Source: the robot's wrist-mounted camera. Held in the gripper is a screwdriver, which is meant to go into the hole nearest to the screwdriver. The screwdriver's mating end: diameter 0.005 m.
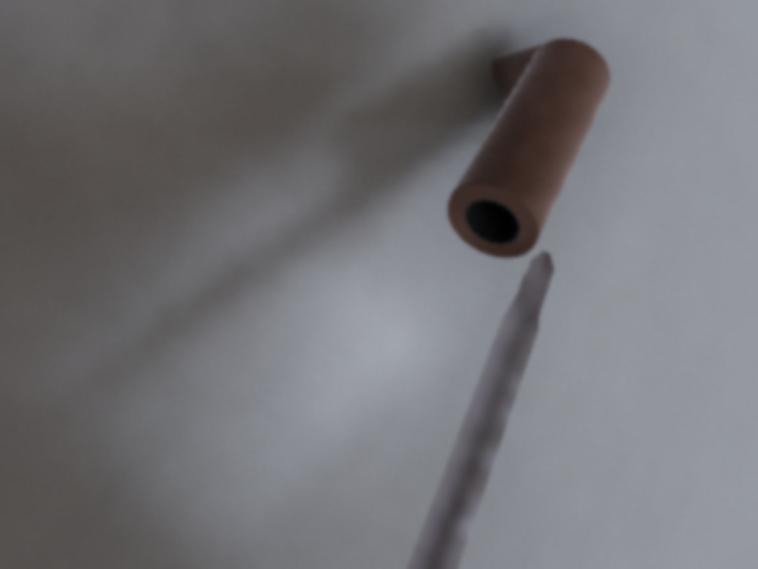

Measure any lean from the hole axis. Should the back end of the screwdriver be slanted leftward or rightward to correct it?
It should be slanted leftward.

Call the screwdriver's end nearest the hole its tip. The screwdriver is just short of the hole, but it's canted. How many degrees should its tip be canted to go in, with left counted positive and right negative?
-2.9°

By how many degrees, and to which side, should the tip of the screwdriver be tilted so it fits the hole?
2.9° to the right

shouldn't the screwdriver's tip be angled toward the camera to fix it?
yes

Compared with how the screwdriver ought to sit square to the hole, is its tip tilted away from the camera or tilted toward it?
Away from the camera

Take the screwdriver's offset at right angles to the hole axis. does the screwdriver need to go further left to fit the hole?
yes

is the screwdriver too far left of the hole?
no
